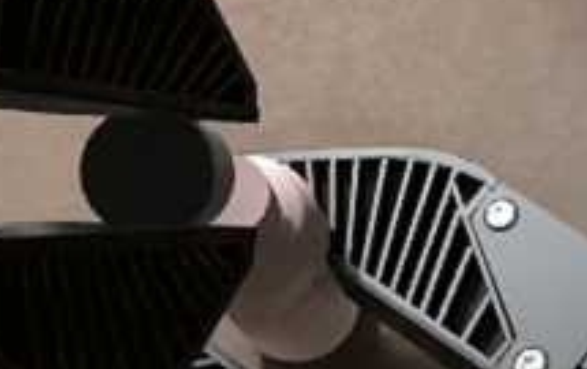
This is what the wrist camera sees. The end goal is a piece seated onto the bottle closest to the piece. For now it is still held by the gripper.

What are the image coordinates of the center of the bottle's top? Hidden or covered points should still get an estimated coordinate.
(225, 194)
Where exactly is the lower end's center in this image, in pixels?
(174, 174)
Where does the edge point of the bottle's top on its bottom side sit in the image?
(222, 237)
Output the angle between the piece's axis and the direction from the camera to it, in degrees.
12°
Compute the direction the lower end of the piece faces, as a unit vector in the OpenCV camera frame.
[-0.09, -0.02, 1.00]
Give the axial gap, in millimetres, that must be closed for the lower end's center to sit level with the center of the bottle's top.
14 mm
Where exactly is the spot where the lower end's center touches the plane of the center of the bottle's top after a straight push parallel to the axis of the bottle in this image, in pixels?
(196, 203)
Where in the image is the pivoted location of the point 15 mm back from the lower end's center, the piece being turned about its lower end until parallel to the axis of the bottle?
(146, 138)
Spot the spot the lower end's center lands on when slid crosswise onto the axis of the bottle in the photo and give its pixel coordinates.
(204, 164)
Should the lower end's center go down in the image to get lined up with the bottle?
no
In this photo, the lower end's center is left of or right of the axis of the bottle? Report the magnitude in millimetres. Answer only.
left, 4 mm
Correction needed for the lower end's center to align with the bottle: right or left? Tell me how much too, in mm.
right, 4 mm
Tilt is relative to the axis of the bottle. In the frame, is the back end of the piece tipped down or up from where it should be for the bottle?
down
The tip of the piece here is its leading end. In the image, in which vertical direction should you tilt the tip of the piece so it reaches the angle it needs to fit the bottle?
Down
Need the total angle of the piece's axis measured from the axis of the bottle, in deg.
15°
